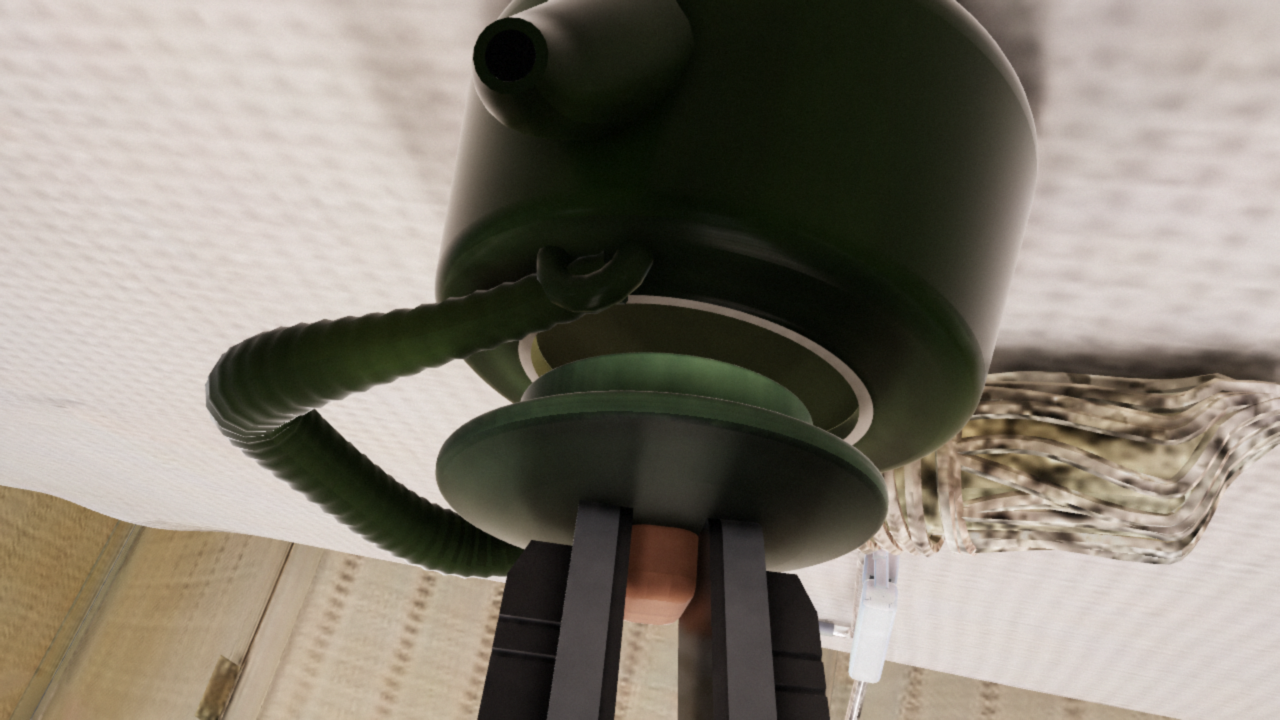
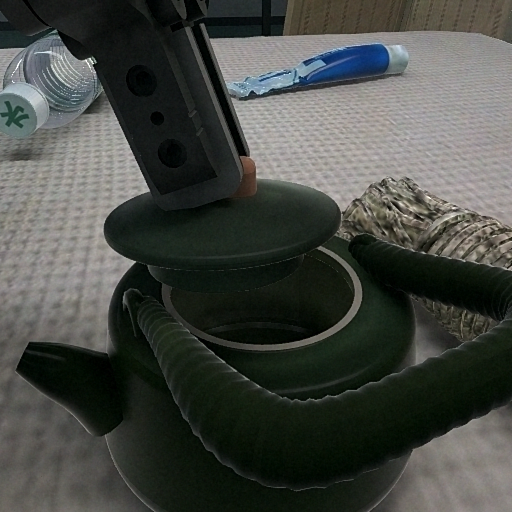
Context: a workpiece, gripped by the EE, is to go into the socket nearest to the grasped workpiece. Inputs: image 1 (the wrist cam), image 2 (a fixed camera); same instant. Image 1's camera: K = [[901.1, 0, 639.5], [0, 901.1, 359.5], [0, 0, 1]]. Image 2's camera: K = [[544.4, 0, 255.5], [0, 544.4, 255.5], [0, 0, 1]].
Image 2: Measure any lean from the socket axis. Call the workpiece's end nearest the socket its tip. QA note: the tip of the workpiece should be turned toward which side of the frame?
Left
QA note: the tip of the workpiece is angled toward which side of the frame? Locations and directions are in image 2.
Right
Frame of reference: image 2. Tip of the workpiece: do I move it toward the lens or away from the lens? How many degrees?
Away from the lens, 8°
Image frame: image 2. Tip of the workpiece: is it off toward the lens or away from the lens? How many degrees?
Toward the lens, 8°
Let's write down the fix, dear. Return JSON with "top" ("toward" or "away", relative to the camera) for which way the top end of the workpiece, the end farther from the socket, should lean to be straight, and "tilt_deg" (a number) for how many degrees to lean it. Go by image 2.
{"top": "toward", "tilt_deg": 8}
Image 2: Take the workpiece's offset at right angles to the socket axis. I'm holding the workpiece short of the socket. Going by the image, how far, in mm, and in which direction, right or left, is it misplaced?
10 mm, left
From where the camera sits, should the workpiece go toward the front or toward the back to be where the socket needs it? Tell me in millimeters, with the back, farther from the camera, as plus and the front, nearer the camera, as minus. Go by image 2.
+2 mm
